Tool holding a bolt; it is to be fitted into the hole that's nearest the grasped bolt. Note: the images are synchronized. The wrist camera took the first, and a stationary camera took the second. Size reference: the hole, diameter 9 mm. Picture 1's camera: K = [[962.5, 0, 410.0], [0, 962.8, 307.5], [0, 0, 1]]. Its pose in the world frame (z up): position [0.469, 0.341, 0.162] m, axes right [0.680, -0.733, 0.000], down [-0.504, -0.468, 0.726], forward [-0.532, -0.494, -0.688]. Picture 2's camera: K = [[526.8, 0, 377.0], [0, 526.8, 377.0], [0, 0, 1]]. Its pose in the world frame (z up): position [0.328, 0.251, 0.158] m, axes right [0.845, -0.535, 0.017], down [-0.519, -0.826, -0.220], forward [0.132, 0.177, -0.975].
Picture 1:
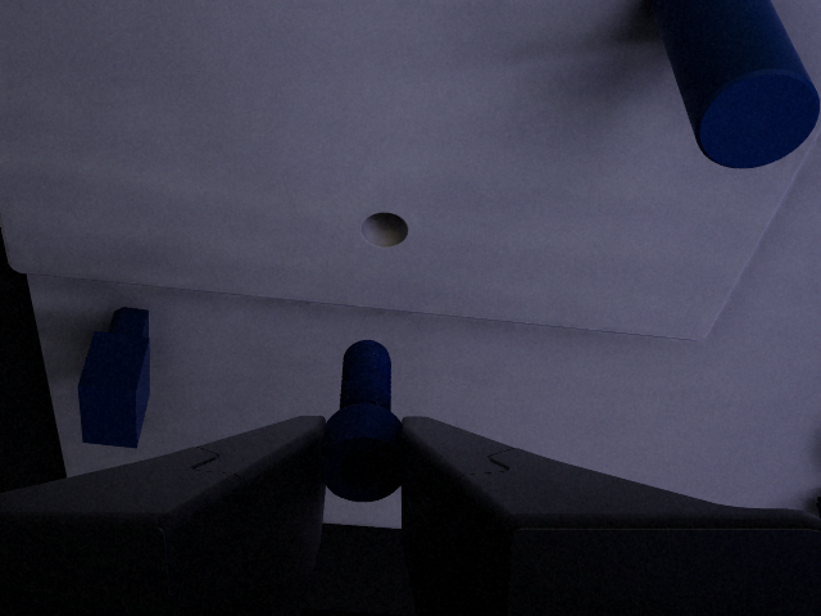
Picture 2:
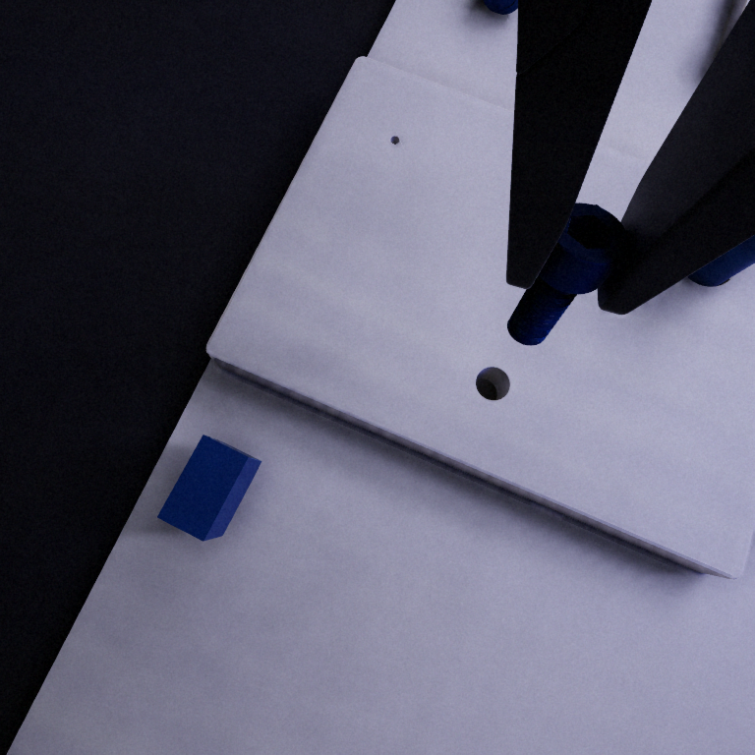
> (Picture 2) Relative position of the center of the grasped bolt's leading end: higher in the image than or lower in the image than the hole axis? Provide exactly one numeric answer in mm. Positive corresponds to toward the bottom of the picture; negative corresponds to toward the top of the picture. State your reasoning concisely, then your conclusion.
Leading end at (526,330), hole at (492,383)
Gap along the axis ≈ 35.9 mm
Pushed straight in, it lands at (487,371)
Its miss has a component of 12.3 px toward the top of the picture
Scale that way ≈ 3.64 px/mm
Offset = 12.3 / 3.64 = 3.4 mm
Answer: -3.4
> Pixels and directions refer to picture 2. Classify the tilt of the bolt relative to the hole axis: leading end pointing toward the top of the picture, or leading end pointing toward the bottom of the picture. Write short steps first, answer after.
Leading end at (526,330)
20 mm back along its center line: (567,266)
If it were straight, that would be at (561,293)
The difference has a component of 28.3 px toward the top of the picture
At about 5.6 px/mm, that's 28.3 / 5.6 = 5.1 mm
Its rear end leans asin(5.1 / 20) = 15° that way, so its leading end points toward the bottom of the picture
Answer: Down
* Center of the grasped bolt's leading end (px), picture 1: (367,359)
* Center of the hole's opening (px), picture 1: (384,230)
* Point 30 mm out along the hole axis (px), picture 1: (381,344)
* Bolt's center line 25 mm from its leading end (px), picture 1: (363,455)
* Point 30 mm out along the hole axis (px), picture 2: (525,354)
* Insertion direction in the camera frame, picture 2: [-0.02, 0.22, 0.98]
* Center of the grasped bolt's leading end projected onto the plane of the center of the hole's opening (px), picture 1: (373,219)
